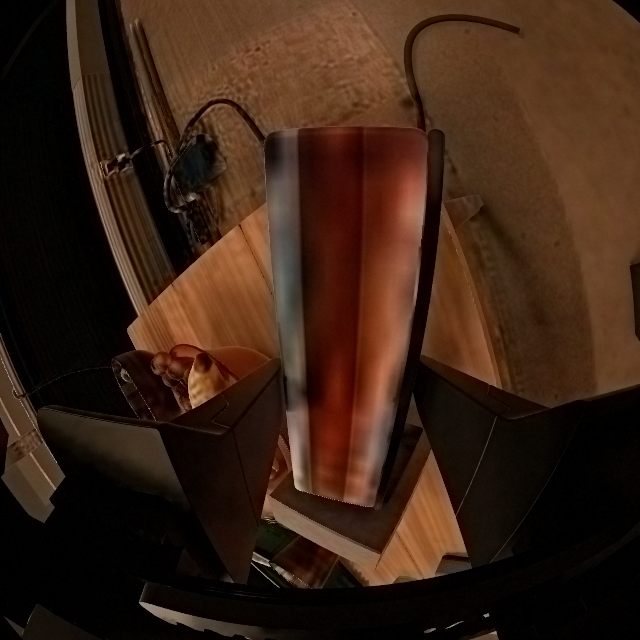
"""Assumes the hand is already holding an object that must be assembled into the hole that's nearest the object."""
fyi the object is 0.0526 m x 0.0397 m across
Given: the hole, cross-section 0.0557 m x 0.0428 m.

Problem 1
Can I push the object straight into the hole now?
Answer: No. Twist the object 14° clockwise, as seen from its tail end. Move the object 10.0 mm to the right and 12.6 mm away from the viewer. Then slide it straight in.

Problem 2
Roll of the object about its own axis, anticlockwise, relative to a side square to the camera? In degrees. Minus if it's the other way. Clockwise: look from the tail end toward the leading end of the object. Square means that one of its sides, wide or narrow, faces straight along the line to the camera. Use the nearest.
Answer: -9
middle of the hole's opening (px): [371, 449]
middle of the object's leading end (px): [351, 458]
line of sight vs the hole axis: 39°
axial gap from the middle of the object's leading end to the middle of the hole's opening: 7.7 mm
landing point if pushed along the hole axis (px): [350, 466]
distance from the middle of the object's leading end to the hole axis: 16.1 mm
